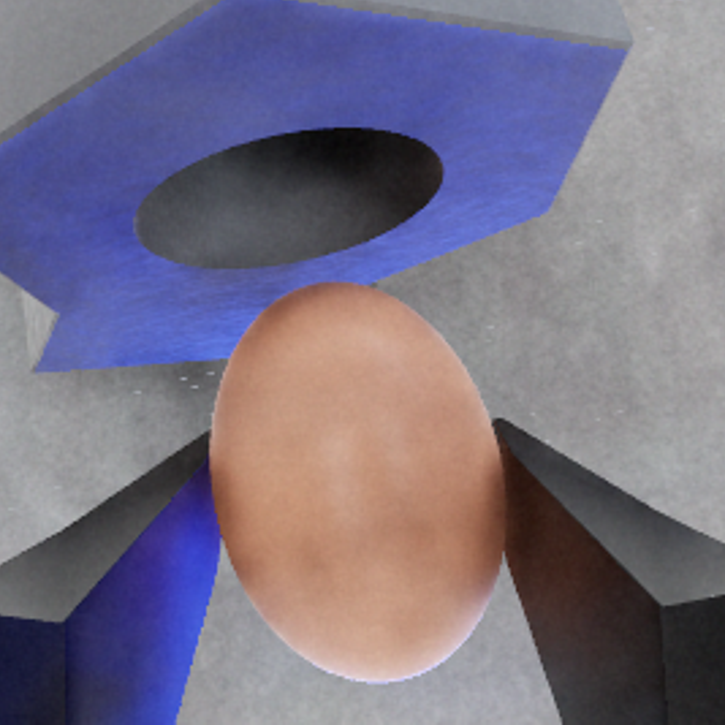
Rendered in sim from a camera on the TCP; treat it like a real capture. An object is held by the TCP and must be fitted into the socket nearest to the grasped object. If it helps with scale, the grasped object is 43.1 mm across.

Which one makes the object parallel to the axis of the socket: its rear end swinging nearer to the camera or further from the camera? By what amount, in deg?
29° nearer
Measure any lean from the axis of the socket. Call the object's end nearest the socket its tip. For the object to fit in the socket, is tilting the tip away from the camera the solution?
Yes
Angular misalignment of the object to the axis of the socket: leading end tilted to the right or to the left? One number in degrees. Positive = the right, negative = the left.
-1
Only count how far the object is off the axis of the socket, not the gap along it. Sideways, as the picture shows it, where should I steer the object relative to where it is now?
Further left
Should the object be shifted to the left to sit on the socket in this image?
Yes
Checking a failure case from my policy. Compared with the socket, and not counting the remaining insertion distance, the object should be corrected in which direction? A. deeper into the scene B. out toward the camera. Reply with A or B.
A
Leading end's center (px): [313, 285]
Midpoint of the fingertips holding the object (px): [357, 458]
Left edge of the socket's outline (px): [138, 241]
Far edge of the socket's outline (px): [303, 261]
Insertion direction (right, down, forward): [-0.21, -0.93, 0.30]
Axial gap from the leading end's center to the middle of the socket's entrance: 15.5 mm
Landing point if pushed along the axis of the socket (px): [292, 188]
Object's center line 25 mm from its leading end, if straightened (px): [350, 458]
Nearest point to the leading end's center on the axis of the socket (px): [311, 301]
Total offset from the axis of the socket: 7.5 mm
